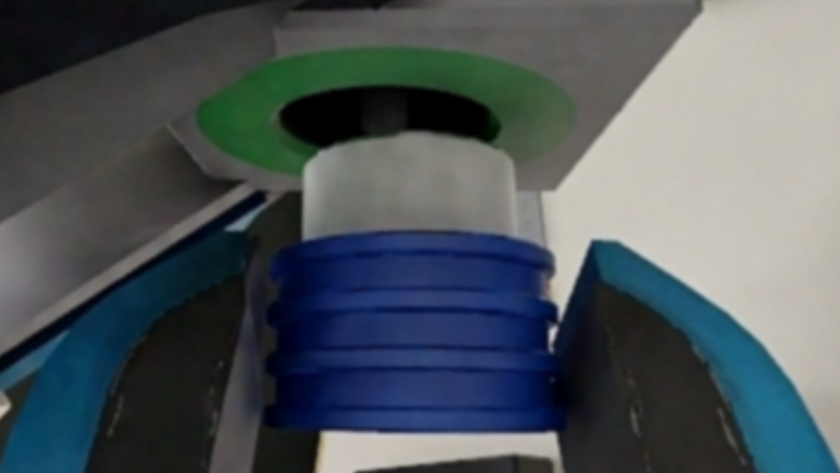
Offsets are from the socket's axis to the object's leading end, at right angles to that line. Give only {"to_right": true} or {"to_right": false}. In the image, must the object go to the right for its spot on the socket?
{"to_right": false}

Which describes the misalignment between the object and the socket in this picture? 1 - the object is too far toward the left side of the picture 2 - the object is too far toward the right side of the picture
2

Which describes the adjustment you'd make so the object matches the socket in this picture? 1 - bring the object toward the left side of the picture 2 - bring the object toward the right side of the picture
1
